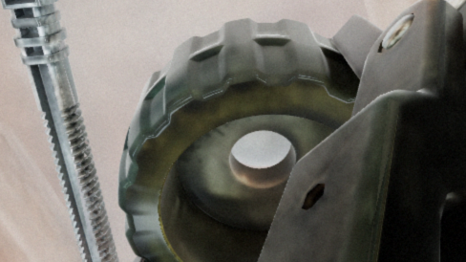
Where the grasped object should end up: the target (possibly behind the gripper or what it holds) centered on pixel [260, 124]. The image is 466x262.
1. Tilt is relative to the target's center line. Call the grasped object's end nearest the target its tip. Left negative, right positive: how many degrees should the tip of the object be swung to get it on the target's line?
5°

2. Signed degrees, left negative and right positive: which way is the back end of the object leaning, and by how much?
+5°

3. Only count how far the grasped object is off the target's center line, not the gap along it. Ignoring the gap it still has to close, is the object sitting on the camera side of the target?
No

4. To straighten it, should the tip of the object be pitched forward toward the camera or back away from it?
The tip should be pitched back away from the camera.

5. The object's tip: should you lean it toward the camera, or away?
away

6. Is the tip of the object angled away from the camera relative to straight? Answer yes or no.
no
